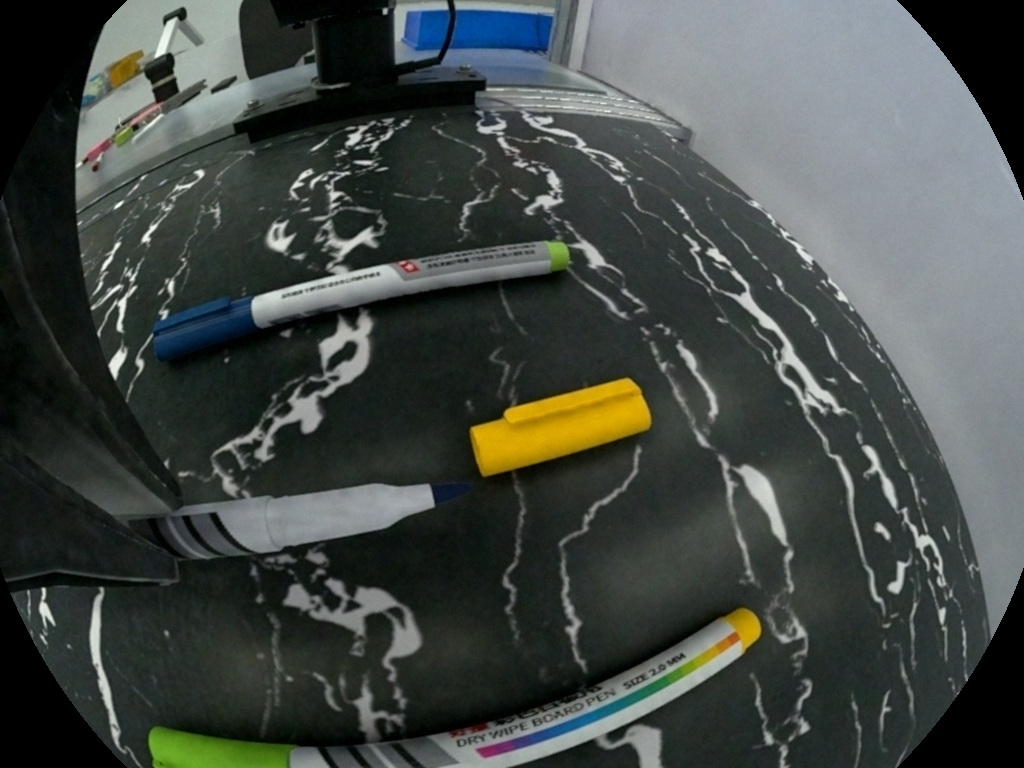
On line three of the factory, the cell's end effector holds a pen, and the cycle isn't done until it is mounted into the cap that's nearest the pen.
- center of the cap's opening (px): (476, 452)
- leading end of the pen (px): (472, 486)
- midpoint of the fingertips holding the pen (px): (186, 530)
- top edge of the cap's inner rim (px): (471, 431)
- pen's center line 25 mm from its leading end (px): (336, 513)
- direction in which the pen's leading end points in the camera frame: [0.93, -0.16, 0.32]
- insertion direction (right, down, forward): [0.95, -0.22, 0.24]
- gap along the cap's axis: 3.6 mm
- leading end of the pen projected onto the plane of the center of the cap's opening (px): (491, 481)
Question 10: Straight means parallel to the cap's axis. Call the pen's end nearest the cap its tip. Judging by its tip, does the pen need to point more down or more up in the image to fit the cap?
up
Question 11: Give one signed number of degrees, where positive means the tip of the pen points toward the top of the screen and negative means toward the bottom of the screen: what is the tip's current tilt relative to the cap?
-2.0
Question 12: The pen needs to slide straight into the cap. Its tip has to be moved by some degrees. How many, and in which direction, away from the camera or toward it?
5.6 degrees, toward the camera.
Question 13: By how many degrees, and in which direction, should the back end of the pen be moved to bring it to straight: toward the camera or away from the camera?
5.6°, away from the camera
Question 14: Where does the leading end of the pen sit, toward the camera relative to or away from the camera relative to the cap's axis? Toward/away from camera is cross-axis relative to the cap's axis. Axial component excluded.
toward
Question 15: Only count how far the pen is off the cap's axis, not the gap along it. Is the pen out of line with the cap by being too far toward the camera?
Yes
